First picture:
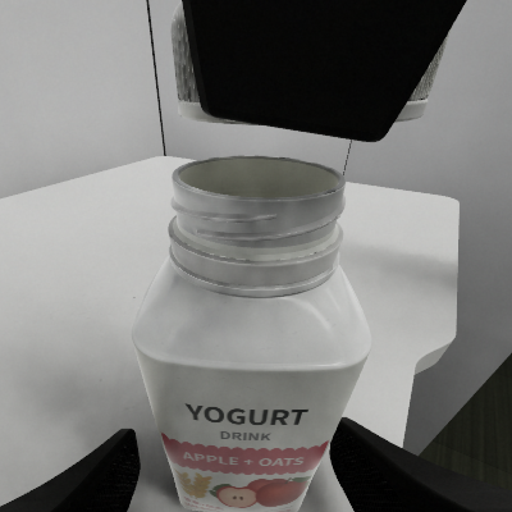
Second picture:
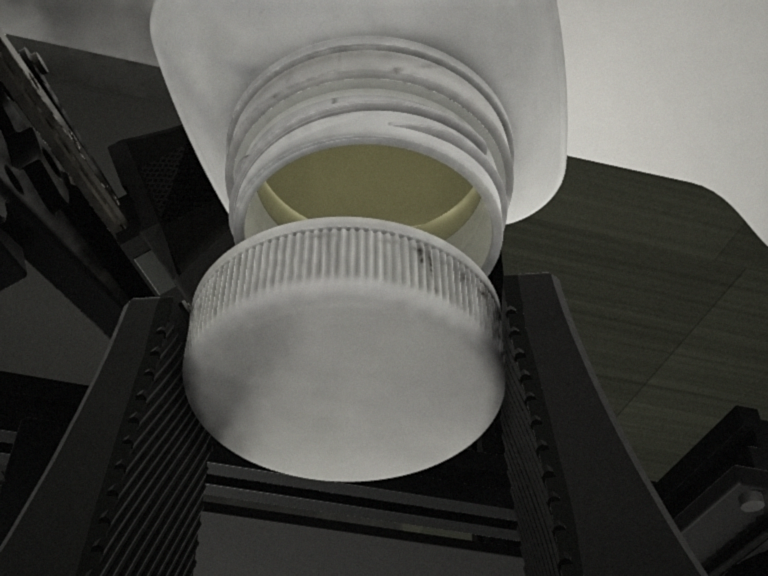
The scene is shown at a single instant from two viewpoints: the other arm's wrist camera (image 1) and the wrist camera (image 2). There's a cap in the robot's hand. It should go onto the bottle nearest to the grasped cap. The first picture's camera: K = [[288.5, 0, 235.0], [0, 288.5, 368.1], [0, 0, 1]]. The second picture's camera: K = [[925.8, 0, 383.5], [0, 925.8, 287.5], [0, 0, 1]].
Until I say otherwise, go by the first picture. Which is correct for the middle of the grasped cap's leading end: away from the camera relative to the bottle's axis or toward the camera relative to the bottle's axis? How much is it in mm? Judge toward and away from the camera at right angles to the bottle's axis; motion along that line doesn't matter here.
3.5 mm toward
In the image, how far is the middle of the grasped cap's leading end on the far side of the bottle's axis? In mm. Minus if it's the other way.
-3.5
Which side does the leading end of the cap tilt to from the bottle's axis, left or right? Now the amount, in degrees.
1 degree right
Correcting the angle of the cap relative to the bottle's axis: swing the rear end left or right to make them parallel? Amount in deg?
1 degree right
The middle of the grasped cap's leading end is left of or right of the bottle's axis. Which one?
Right
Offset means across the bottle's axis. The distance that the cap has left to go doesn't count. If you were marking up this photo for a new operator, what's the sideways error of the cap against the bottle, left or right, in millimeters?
Right, 5.9 mm
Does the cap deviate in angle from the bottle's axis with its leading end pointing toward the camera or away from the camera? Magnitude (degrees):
1 degree toward
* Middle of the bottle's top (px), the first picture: [258, 172]
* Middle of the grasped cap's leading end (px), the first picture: [295, 113]
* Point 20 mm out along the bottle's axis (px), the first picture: [267, 20]
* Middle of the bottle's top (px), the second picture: [368, 241]
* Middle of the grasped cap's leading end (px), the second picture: [347, 329]
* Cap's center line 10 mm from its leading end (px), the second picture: [345, 391]
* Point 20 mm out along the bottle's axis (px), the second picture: [365, 364]
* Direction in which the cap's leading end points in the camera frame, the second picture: [-0.01, -0.73, 0.68]
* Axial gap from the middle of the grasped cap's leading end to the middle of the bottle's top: 9.6 mm
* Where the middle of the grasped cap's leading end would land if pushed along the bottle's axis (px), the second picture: [349, 274]
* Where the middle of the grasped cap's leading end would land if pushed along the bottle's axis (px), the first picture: [287, 178]
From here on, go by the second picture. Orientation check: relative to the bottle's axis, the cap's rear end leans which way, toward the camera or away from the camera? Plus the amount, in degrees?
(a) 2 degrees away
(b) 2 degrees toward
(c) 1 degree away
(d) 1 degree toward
b
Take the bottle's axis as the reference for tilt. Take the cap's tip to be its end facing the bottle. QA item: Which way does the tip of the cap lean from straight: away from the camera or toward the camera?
The tip leans 2° away from the camera.
